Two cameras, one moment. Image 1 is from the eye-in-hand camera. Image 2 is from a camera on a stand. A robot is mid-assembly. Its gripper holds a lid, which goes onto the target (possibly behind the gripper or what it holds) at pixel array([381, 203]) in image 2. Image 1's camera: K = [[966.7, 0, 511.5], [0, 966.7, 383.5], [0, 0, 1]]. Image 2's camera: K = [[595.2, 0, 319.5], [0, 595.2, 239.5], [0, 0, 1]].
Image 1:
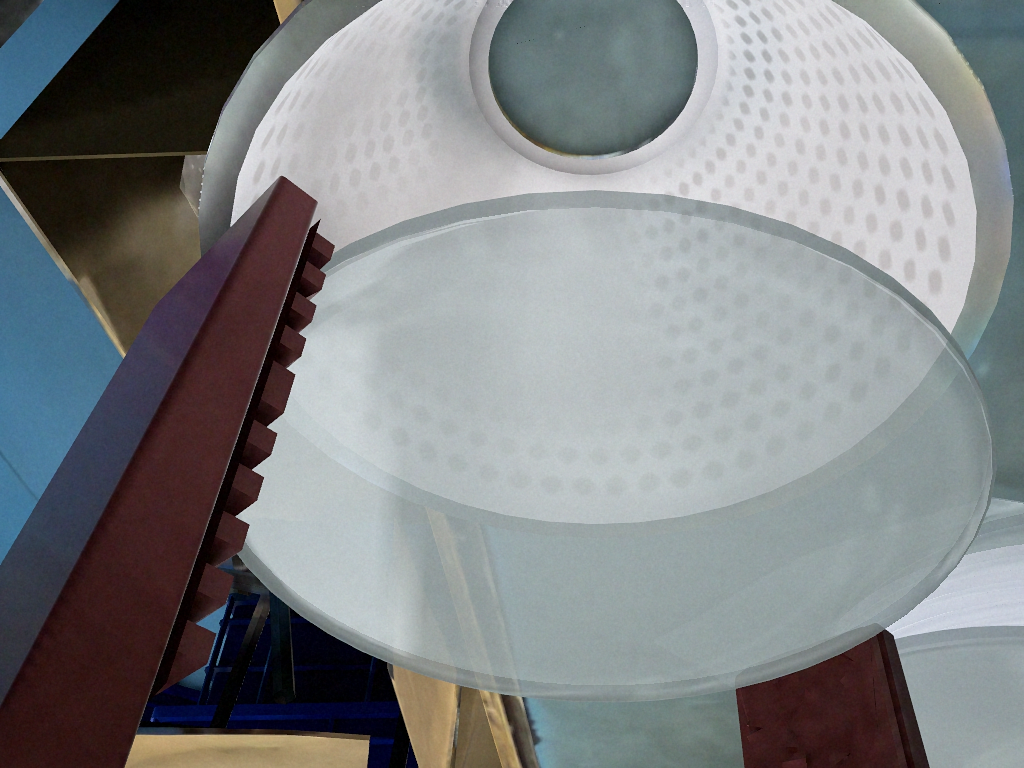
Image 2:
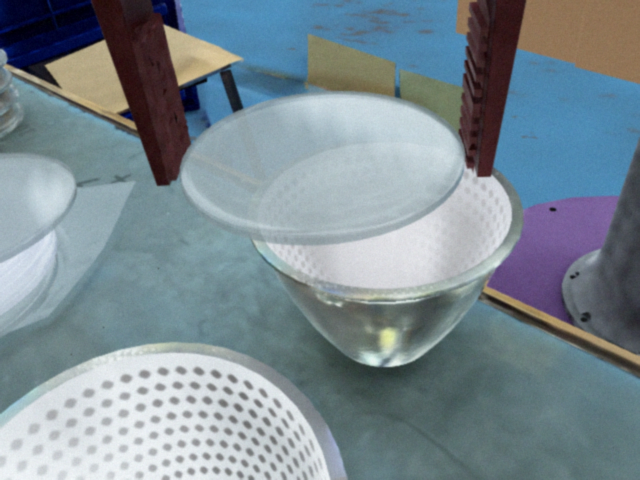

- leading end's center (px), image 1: (585, 506)
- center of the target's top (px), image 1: (591, 309)
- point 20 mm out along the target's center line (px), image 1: (591, 466)
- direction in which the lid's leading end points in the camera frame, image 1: [0.06, -0.71, 0.70]
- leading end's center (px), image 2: (321, 158)
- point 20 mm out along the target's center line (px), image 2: (381, 140)
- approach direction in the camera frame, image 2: [0.07, 0.78, 0.62]
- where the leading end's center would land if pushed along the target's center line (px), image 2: (322, 173)
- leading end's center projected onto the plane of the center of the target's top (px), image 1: (585, 470)
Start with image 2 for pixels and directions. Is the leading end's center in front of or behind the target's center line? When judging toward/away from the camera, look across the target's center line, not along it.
behind
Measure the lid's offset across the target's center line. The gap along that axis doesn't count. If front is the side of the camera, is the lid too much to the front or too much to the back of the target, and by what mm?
Too much to the back, 18 mm.
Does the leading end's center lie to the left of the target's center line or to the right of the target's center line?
left
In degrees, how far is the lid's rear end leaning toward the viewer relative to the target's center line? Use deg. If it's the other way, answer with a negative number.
0
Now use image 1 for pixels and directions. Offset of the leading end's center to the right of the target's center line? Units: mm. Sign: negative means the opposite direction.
-1
